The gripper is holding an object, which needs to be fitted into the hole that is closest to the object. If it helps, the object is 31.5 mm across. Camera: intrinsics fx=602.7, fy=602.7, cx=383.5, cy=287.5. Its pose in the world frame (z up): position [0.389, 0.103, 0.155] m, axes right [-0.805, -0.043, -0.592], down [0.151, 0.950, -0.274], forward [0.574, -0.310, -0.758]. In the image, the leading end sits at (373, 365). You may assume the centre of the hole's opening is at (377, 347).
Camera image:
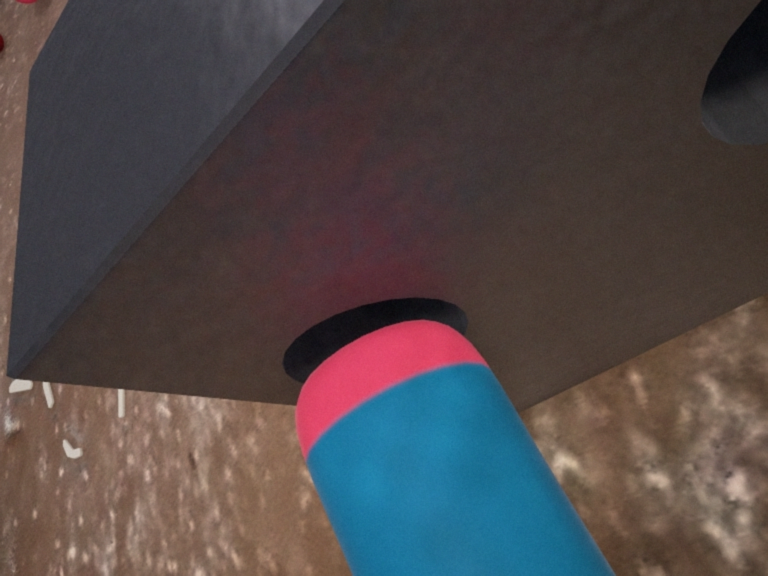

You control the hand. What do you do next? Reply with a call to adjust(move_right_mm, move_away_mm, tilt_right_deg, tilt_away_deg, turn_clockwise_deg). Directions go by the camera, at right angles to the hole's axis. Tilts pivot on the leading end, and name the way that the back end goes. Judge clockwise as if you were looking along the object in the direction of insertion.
adjust(1.3, 3.4, -12, 2, 0)
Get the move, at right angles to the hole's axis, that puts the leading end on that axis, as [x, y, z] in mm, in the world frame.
[0.7, 0.3, -3.6]
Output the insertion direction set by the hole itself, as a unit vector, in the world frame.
[0.34, -0.94, 0.00]
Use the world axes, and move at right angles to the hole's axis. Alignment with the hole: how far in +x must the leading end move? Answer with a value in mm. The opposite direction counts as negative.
0.7
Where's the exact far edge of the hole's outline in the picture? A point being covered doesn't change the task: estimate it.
(385, 380)
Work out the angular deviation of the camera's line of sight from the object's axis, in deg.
66 degrees
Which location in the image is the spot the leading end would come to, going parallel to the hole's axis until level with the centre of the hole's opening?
(367, 341)
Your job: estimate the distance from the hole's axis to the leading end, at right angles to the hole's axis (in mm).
3.7 mm
